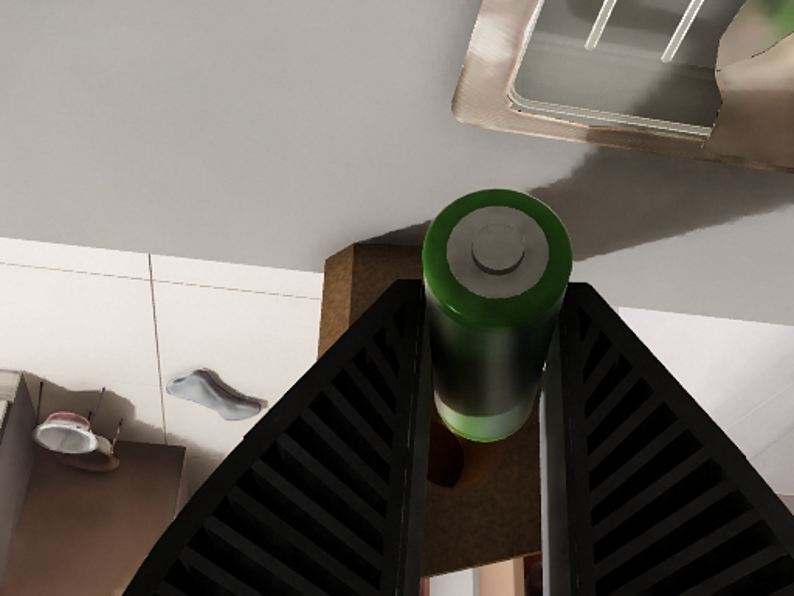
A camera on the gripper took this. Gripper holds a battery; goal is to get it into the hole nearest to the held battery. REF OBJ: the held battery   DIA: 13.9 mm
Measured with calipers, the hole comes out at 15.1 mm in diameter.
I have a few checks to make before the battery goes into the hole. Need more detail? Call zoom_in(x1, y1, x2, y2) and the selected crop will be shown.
zoom_in(300, 130, 650, 480)
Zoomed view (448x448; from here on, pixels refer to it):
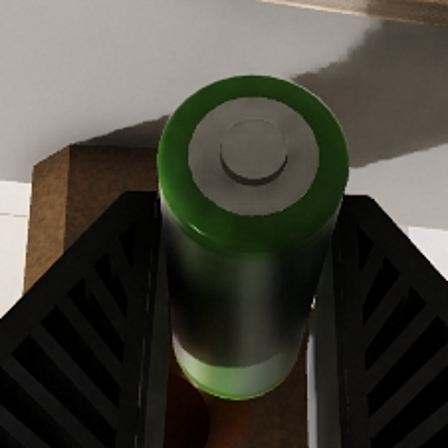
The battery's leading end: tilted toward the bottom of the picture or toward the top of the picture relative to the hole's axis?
Down
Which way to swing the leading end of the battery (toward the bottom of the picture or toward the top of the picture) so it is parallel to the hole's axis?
Up
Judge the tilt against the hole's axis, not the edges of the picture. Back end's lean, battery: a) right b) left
b
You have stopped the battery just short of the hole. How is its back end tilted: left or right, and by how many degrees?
Left, 10°
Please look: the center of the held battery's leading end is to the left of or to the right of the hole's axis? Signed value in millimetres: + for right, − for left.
0.4
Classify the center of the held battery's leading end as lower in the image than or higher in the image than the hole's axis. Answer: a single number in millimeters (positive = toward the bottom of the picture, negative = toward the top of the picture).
-3.6
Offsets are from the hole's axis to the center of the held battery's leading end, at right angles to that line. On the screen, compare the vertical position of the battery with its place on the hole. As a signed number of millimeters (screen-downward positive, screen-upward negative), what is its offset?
-3.6 mm
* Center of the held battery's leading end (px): (235, 339)
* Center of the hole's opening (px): (195, 398)
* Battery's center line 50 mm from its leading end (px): (253, 149)
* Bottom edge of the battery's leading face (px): (237, 401)
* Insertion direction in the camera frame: [-0.11, 0.27, 0.96]
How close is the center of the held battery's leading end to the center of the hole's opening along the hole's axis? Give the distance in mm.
Unclear from nearly end-on: probably 21 to 38 mm. A look from the side would settle it.
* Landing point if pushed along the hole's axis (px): (197, 370)
